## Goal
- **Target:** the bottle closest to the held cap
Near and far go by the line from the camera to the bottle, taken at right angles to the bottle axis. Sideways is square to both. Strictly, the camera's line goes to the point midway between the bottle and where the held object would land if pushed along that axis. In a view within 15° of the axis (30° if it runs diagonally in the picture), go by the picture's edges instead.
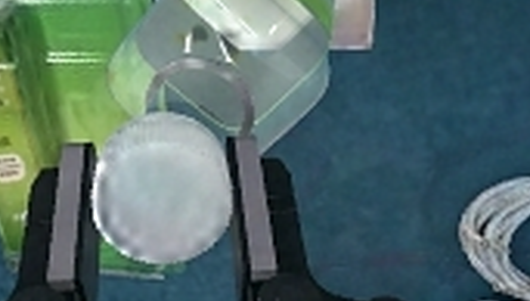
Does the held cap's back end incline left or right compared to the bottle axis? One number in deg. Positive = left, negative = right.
-11

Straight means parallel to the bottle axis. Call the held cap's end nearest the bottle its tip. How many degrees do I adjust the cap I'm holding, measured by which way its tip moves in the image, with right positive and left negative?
11°

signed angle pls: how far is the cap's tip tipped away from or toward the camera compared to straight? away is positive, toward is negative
+11°

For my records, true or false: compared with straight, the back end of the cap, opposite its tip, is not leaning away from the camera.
True
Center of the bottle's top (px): [198, 111]
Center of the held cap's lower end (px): [162, 172]
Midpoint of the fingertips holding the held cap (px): [162, 182]
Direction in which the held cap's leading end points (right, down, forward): [-0.05, -0.44, 0.90]
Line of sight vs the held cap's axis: 27°
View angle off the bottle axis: 30°
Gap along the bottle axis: 32.1 mm
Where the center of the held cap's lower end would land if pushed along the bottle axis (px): [191, 111]
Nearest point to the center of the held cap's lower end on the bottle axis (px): [171, 171]
